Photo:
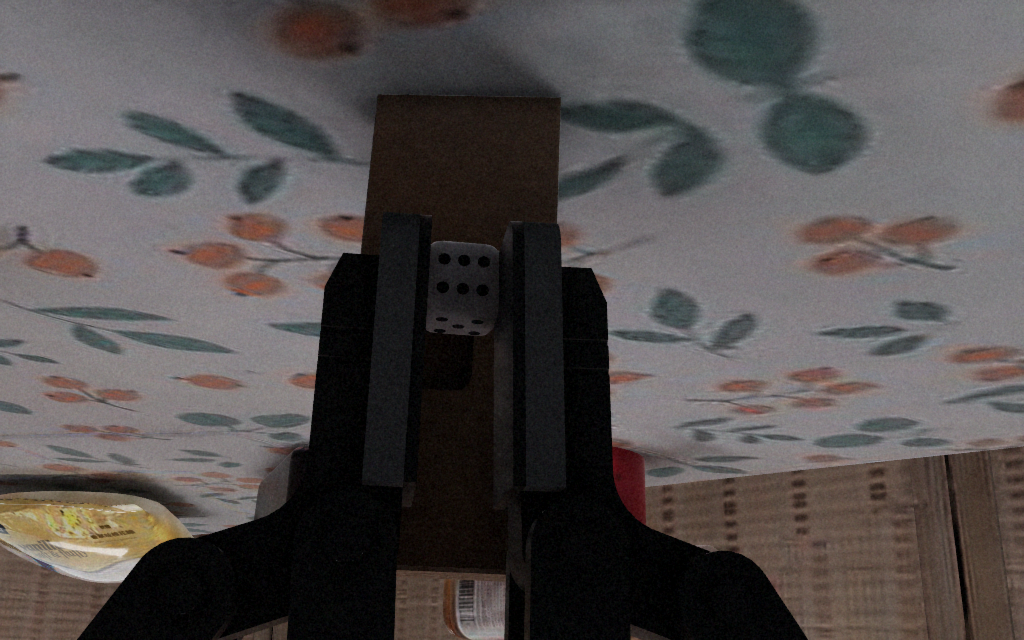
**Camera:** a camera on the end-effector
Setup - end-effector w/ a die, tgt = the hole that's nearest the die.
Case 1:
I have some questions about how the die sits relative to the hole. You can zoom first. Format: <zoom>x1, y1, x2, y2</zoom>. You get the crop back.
<zoom>350, 250, 580, 480</zoom>
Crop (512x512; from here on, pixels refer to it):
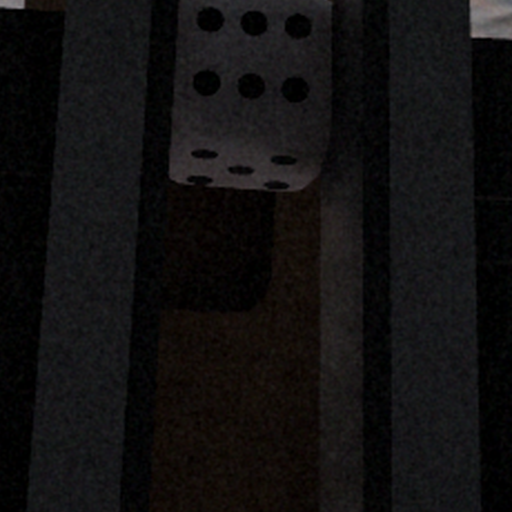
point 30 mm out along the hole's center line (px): (149, 111)
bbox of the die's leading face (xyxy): [153, 37, 320, 200]
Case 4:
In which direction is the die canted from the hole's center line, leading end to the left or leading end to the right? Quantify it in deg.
left, 9°
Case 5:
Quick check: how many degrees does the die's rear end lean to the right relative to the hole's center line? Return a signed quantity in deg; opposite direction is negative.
9
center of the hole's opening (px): (193, 233)
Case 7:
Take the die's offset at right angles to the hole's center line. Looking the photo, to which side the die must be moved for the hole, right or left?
Left
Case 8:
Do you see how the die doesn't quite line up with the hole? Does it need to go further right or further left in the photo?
It needs to go further left.
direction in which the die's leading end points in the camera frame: [-0.13, 0.33, 0.93]
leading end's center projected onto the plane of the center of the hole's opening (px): (276, 267)
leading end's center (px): (238, 118)
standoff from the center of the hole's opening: 36.9 mm
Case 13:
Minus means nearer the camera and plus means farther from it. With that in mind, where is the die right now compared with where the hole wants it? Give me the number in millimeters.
-5.3 mm
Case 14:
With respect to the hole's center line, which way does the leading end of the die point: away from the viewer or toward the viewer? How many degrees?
away, 3°
